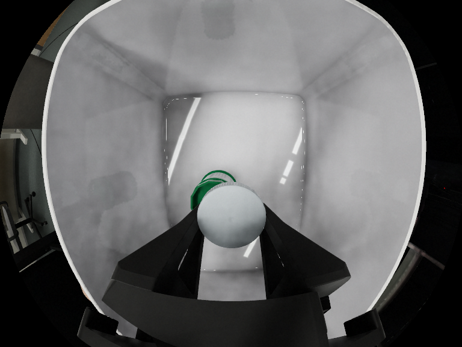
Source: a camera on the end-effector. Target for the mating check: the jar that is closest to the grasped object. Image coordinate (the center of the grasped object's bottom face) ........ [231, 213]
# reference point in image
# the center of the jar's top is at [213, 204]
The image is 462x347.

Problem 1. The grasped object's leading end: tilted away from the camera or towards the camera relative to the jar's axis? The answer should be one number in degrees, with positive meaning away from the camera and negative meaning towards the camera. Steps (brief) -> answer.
If it were straight, the grasped object would be seen about 23° from end-on
It's seen about 22° from end-on
Its back end leans 23 - 22 = 1° towards the camera, so its leading end points away from the camera
Answer: 1
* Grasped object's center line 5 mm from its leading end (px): [231, 216]
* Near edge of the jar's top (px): [217, 181]
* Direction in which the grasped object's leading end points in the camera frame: [0.01, -0.12, 0.99]
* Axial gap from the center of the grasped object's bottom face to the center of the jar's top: 16.6 mm
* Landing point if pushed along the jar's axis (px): [231, 205]
